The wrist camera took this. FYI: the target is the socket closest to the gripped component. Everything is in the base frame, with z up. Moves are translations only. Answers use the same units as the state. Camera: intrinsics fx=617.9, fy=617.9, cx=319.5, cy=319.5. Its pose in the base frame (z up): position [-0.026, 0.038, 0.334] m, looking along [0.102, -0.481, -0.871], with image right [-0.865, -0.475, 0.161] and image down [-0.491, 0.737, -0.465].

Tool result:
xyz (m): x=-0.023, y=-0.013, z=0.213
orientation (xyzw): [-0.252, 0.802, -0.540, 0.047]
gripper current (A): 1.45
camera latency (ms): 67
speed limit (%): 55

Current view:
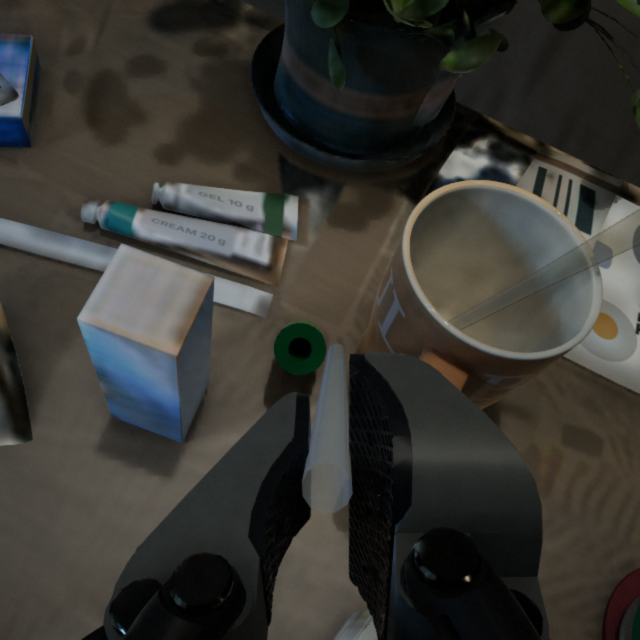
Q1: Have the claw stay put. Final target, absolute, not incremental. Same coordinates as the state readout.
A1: x=-0.023, y=-0.013, z=0.213

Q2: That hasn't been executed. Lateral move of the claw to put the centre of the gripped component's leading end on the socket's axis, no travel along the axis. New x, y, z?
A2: x=-0.009, y=-0.004, z=0.210
